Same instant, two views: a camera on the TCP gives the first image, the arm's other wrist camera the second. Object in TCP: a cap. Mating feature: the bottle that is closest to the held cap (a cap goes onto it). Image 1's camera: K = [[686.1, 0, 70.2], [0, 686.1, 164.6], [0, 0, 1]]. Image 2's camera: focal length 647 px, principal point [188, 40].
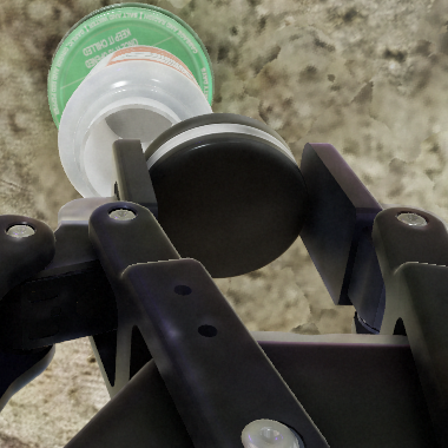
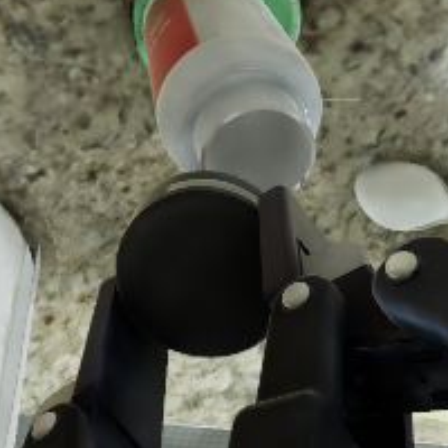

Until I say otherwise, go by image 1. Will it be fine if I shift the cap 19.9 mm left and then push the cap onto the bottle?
No. Tilt the cap's tail end 4.0 degrees left and 17.9 degrees up in the image, pivoting on its leading end. Then make that move, and push it straight on.
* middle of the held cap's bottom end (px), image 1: [213, 182]
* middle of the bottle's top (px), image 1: [135, 159]
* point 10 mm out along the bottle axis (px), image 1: [134, 168]
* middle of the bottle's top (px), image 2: [258, 158]
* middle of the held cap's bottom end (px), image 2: [208, 248]
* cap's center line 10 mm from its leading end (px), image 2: [204, 269]
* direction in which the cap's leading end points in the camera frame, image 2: [0.12, -0.17, 0.98]
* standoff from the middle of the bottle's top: 20.7 mm
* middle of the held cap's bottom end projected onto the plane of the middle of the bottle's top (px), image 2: [197, 196]
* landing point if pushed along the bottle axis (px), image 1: [206, 163]

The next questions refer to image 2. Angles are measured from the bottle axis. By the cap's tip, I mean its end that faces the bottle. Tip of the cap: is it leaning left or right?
Right.

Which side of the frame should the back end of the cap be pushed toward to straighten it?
Right

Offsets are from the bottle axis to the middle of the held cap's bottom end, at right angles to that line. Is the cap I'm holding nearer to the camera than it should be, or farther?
It's farther than it should be.
